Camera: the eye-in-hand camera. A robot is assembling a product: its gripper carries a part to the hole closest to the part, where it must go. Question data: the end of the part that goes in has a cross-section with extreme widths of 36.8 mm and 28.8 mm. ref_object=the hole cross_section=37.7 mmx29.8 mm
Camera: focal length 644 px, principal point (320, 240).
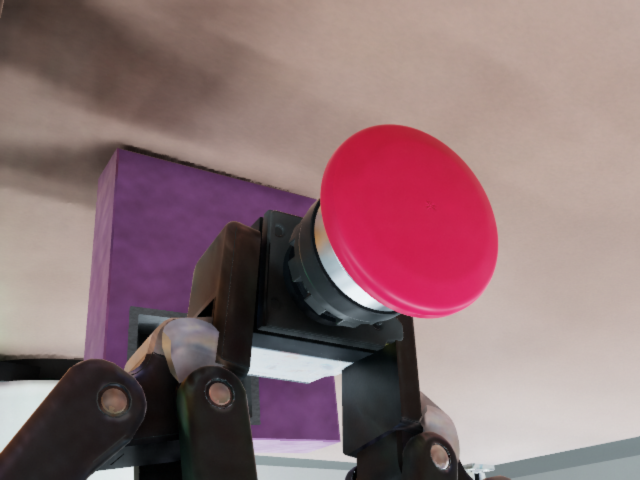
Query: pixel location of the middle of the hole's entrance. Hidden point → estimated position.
(196, 366)

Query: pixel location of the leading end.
(256, 326)

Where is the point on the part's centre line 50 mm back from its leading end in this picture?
(347, 263)

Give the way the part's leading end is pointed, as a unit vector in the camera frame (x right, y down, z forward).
[-0.48, 0.38, 0.79]

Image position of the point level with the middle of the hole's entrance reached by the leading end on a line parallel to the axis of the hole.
(210, 357)

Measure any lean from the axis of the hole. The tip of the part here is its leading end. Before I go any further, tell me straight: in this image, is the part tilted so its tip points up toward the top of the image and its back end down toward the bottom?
Yes

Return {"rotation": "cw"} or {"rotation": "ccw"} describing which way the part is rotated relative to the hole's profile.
{"rotation": "cw"}

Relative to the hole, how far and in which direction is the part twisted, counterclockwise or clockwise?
It's twisted 5° clockwise.

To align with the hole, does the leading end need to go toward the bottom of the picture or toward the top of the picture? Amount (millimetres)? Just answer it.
down, 3.7 mm

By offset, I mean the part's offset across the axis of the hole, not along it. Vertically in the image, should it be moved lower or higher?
Lower

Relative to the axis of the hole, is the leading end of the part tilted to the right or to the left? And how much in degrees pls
right, 4 degrees

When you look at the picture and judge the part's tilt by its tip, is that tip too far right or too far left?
The tip is too far right.

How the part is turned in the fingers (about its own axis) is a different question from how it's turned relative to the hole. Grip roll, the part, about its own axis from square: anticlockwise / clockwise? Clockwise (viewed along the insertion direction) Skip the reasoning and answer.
anticlockwise

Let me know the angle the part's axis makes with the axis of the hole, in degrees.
6 degrees
